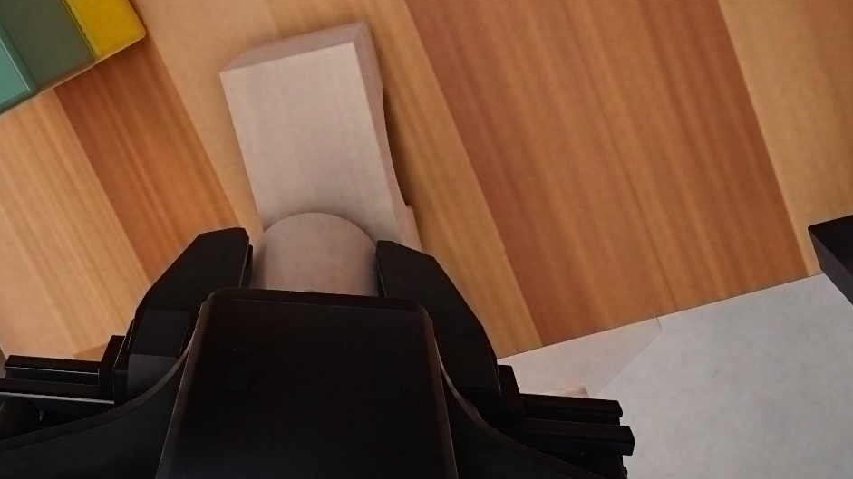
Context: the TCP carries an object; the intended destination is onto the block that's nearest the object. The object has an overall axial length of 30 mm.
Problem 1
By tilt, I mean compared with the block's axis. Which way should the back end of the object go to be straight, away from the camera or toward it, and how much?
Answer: Toward the camera, 3.2 degrees.
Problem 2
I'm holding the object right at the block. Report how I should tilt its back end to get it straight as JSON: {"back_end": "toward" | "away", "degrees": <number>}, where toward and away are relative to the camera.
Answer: {"back_end": "toward", "degrees": 3.2}
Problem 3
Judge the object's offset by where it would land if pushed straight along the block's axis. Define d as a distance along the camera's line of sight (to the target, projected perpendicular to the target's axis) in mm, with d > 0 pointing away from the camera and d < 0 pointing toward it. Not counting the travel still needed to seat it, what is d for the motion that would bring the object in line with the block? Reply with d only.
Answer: -14.8
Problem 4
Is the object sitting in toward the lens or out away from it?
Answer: out
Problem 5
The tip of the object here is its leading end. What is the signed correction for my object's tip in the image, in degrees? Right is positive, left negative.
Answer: 8.9°
